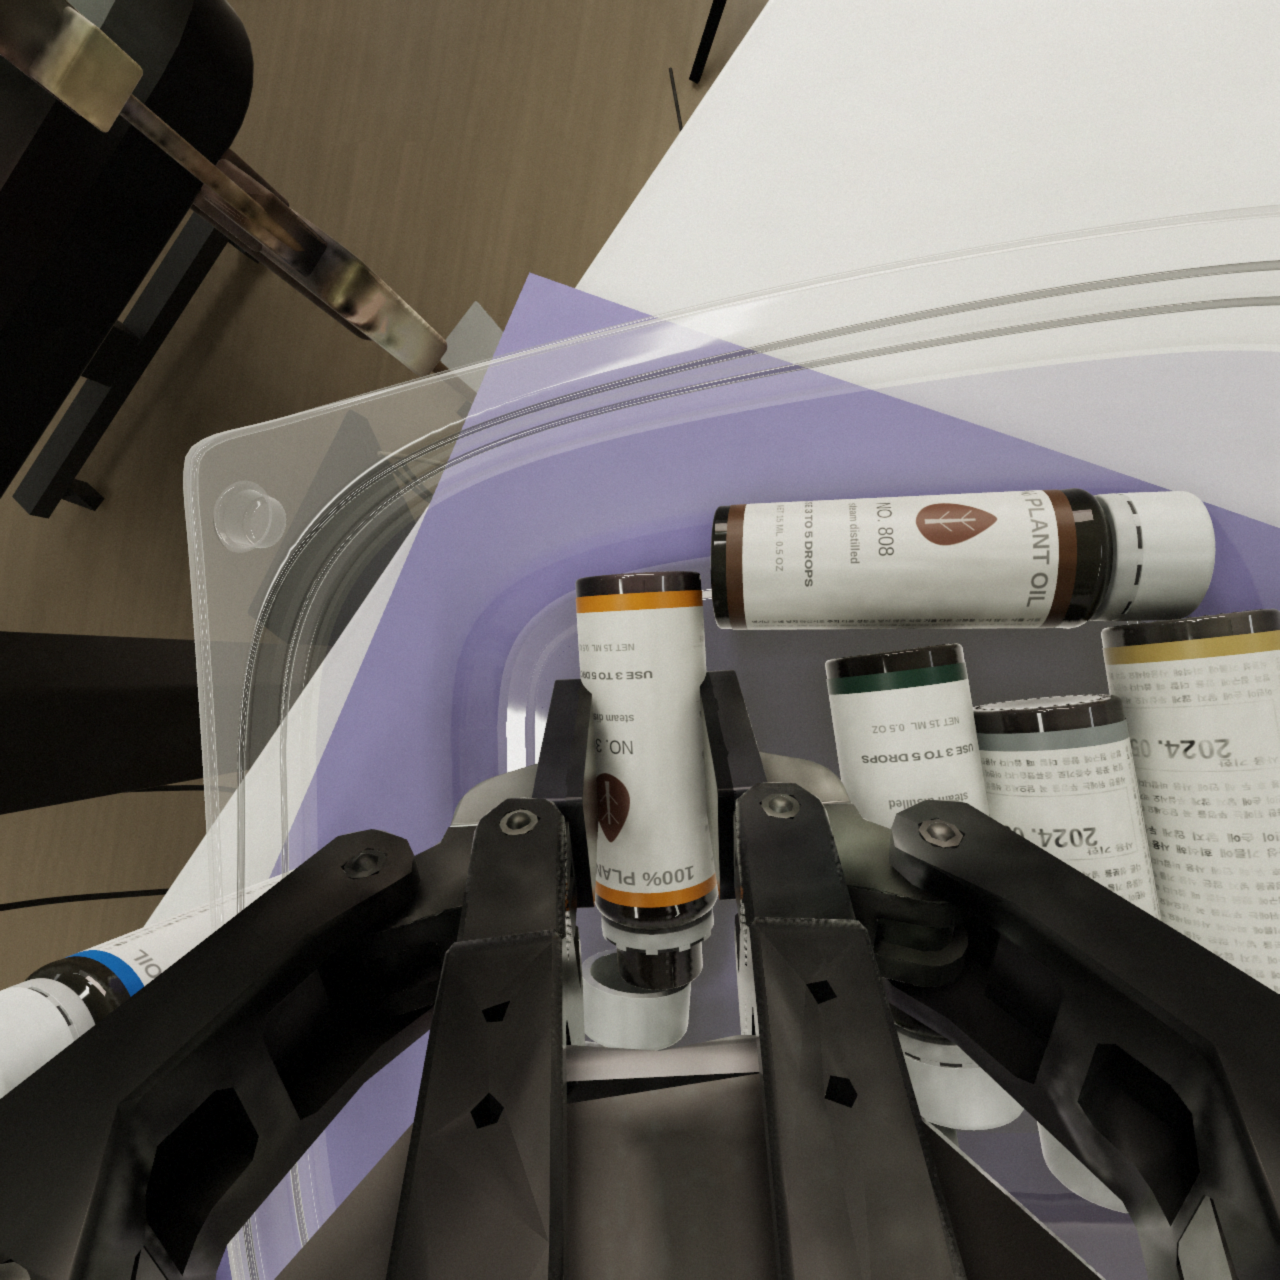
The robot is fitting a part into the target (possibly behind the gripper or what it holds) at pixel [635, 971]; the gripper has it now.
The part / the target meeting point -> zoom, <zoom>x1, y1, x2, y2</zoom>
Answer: <zoom>420, 640, 880, 1100</zoom>
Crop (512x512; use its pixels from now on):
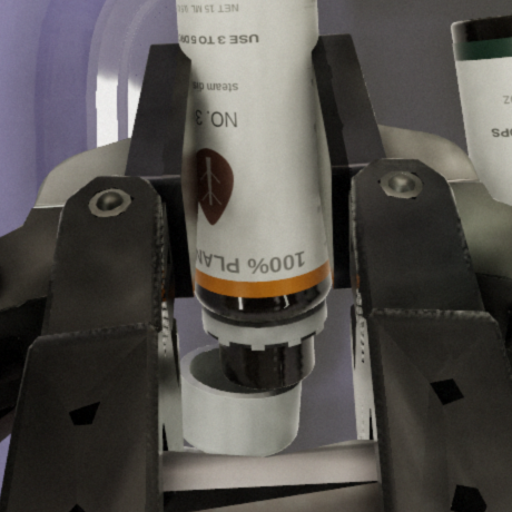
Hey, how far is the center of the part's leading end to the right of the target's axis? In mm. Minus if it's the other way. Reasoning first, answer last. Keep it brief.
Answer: Leading end at [267, 364], target at [240, 368]
Gap along the axis ≈ 1.3 mm
Pushed straight in, it lands at [267, 372]
Its miss has a component of 26.8 px to the right
Scale that way ≈ 5.75 px/mm
Offset = 26.8 / 5.75 = 4.7 mm
Final answer: 4.7
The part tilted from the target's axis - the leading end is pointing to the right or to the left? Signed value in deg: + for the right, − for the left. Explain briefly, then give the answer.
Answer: Leading end at [267, 364]
50 mm back along its center line: [251, 79]
If it were straight, that would be at [285, 76]
The difference has a component of 33.8 px to the left
At about 5.78 px/mm, that's 33.8 / 5.78 = 5.8 mm
Its rear end leans asin(5.8 / 50) = 7° that way, so its leading end points to the right
Final answer: 7
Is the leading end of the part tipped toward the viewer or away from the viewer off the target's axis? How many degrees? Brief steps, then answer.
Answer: If it were straight, the part would be seen about 66° from end-on
It's seen about 62° from end-on
Its rear end leans 66 - 62 = 4° toward the viewer, so its leading end points away from the viewer
Final answer: 4° away
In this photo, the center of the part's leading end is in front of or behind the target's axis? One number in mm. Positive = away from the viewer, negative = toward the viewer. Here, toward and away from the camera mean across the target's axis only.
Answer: -0.5
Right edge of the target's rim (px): [291, 373]
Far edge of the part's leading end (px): [267, 341]
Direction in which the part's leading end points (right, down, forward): [0.06, 1.00, 0.05]
